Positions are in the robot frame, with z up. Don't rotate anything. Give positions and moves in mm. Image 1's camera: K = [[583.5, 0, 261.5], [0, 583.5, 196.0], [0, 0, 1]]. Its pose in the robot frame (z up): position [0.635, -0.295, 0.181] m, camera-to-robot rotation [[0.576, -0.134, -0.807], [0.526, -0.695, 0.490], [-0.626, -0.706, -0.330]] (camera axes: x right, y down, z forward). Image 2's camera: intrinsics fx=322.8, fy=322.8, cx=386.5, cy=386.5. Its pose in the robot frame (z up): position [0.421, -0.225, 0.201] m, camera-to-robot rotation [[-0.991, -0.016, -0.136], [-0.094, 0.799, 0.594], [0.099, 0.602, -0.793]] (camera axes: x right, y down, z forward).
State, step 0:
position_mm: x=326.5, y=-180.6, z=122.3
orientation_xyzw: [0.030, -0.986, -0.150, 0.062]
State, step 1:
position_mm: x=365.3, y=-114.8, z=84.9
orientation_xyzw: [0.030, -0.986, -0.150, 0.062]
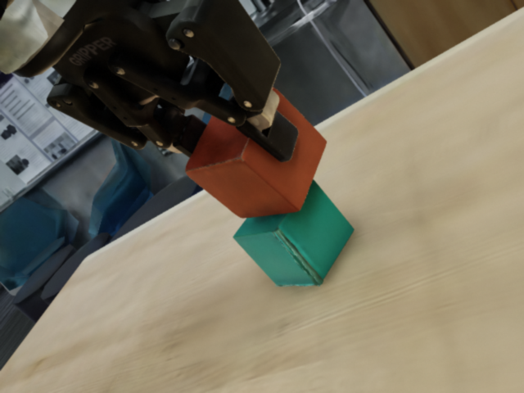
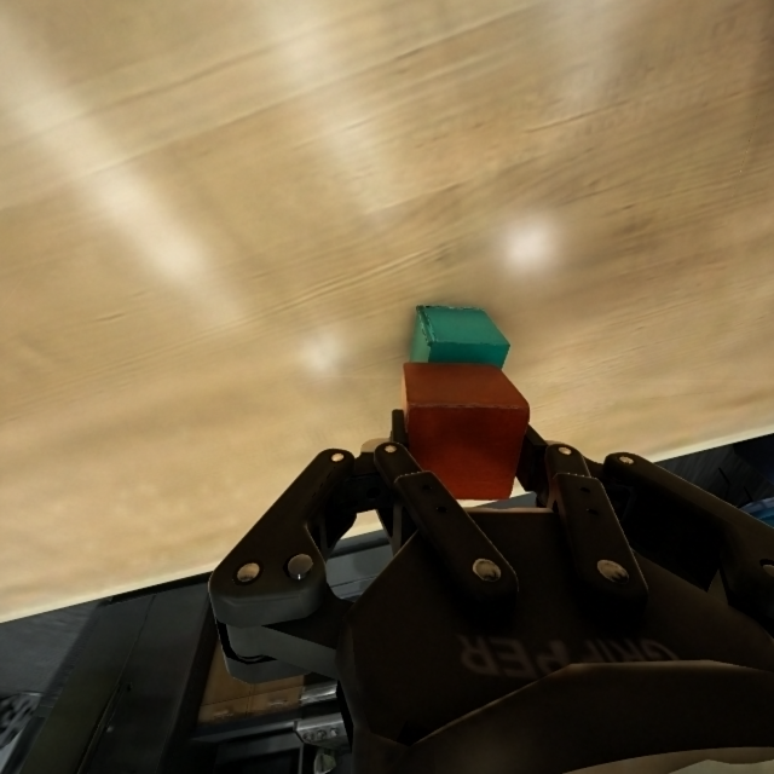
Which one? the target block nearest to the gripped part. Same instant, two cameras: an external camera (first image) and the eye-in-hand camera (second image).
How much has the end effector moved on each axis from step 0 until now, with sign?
x=38.8, y=65.8, z=-37.4
